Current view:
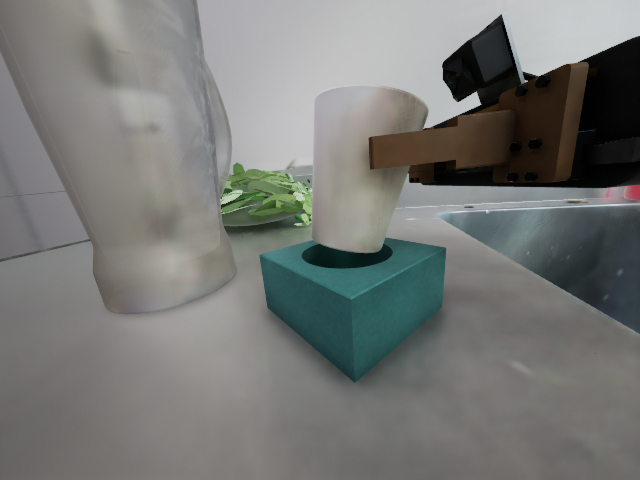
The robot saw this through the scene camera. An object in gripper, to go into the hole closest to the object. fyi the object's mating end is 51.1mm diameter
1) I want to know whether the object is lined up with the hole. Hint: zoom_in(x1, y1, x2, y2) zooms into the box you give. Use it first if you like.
zoom_in(220, 20, 490, 290)
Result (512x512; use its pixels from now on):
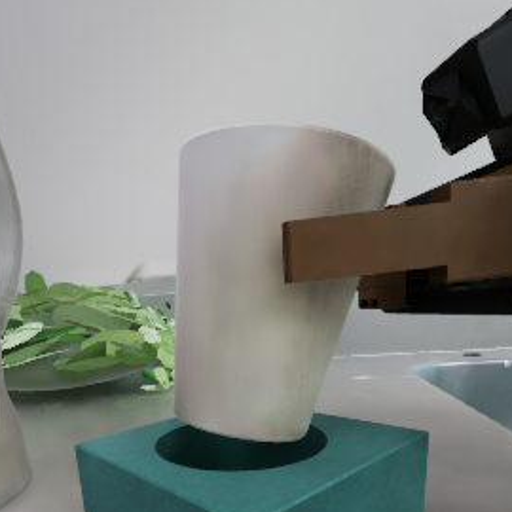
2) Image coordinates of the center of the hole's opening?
(239, 438)
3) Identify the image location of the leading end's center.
(238, 422)
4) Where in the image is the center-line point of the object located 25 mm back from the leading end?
(251, 346)
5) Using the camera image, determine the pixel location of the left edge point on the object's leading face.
(172, 411)
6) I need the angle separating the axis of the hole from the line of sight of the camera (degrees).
72
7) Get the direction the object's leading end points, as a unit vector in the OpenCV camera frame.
[-0.14, 0.96, 0.23]
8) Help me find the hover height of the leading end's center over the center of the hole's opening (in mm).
5.9
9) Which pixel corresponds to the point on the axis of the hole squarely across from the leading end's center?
(238, 422)
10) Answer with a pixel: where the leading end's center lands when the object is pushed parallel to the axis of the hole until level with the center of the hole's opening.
(239, 438)
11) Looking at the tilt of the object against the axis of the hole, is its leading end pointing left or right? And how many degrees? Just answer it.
13 deg left
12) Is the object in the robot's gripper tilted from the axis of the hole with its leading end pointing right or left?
Left
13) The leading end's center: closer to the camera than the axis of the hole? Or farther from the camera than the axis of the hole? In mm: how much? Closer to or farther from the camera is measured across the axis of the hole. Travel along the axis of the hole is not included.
0.0 mm
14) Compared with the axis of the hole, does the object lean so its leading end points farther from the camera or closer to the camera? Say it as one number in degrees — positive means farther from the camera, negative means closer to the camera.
-3
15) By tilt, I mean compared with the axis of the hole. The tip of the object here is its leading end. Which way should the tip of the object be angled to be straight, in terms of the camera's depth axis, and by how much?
Away from the camera, 3°
